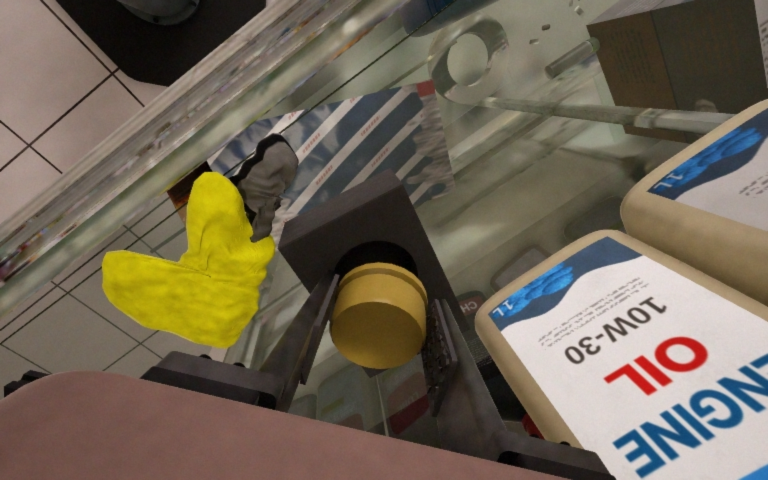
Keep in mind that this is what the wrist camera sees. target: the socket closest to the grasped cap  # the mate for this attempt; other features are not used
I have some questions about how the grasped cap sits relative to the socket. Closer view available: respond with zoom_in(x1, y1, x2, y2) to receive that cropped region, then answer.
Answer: zoom_in(270, 170, 450, 350)
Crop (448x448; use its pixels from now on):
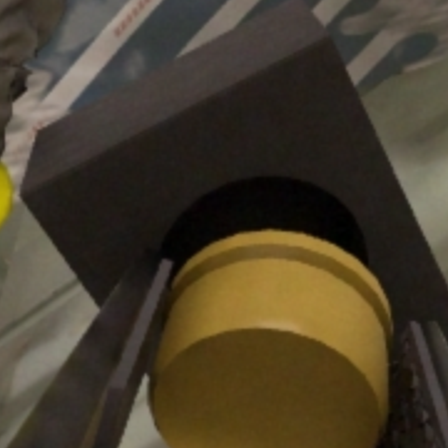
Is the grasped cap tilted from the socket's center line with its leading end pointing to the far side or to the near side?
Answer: Near side
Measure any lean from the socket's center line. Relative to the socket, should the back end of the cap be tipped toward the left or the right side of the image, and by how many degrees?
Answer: Toward the right side, 14 degrees
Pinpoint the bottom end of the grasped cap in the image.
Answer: [277, 325]
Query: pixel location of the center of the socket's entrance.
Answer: [263, 273]
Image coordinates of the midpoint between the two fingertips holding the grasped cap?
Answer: [274, 345]
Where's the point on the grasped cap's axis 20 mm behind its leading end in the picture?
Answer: [268, 397]
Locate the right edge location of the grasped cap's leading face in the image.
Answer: [391, 312]
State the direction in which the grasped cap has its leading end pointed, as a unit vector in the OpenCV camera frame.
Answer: [0.08, -0.49, 0.87]
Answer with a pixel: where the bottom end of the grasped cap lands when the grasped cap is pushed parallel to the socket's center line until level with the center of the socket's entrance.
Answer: [264, 275]
